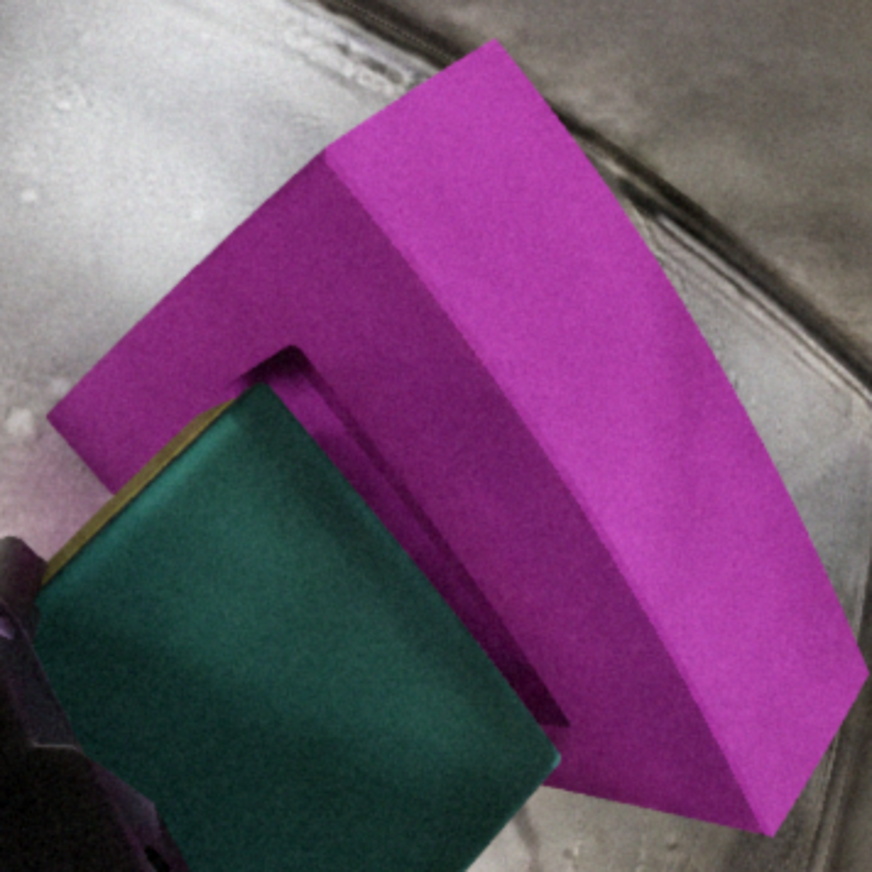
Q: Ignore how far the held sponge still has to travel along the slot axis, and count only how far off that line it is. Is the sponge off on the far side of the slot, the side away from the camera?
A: No

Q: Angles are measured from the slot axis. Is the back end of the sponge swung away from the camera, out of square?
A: Yes

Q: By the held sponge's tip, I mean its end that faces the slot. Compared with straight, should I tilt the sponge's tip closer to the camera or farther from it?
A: Farther from the camera.

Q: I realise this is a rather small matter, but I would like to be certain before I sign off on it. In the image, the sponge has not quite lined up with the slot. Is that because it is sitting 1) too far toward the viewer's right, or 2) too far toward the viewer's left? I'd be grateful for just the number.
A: 1
